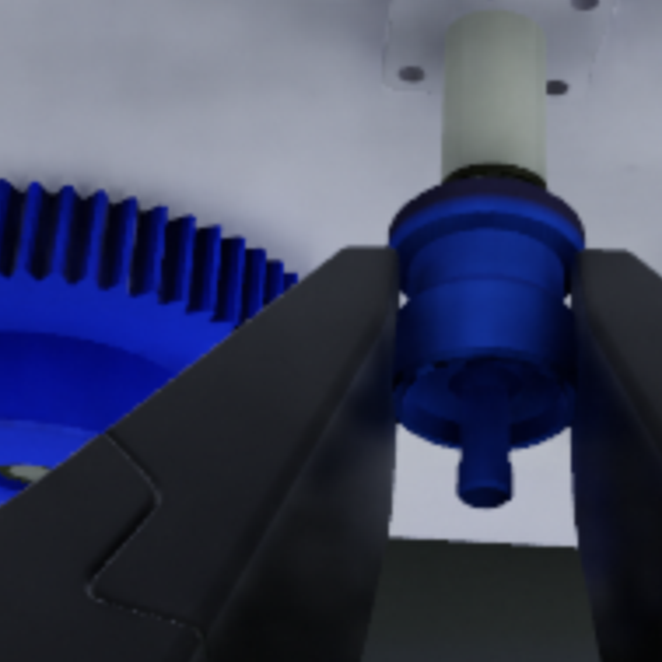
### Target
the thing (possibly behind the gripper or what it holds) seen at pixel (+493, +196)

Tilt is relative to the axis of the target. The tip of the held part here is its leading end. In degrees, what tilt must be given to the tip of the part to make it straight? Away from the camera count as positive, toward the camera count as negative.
-10°
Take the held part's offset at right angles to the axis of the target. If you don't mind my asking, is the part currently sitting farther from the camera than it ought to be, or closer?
closer
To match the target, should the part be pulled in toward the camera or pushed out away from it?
Pushed out
